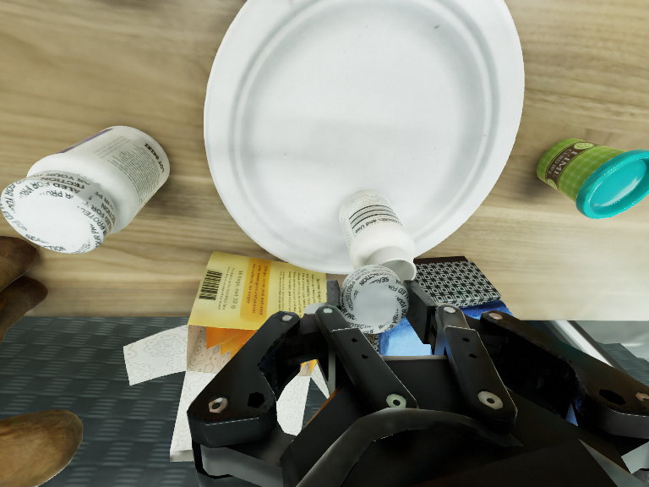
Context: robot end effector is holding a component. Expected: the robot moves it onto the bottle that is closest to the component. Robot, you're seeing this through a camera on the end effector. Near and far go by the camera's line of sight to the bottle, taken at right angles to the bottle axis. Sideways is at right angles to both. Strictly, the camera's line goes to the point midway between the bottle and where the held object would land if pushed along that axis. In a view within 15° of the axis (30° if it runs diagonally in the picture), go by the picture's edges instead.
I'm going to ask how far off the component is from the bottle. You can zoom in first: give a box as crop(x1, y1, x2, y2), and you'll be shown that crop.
crop(310, 210, 460, 360)
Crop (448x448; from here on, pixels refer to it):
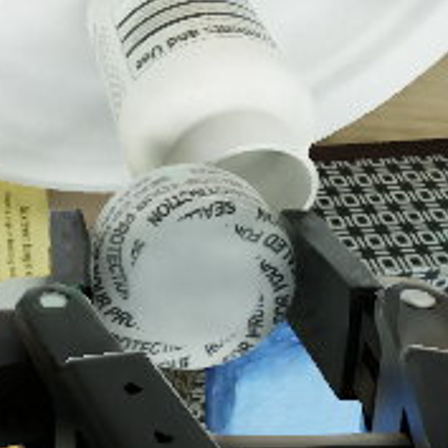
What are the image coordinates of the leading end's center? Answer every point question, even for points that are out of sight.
(182, 244)
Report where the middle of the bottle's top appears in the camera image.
(247, 199)
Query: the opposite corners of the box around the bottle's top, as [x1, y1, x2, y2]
[174, 144, 318, 249]
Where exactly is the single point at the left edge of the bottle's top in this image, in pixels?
(177, 223)
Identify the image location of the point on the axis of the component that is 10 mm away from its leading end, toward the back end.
(191, 268)
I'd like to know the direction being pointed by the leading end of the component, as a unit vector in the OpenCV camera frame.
[0.00, -0.32, 0.95]
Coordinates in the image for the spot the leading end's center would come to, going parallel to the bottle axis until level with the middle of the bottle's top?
(175, 221)
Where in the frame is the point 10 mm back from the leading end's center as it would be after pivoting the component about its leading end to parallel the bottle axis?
(194, 280)
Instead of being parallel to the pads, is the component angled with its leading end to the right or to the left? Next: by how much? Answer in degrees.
Right, 1°
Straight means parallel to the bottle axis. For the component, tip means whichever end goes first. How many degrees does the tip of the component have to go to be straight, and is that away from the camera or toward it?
20°, toward the camera
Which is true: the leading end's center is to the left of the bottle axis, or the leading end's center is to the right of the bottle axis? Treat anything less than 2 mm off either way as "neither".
Left
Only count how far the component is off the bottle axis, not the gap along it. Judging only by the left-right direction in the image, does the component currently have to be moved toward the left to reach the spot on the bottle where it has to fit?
No
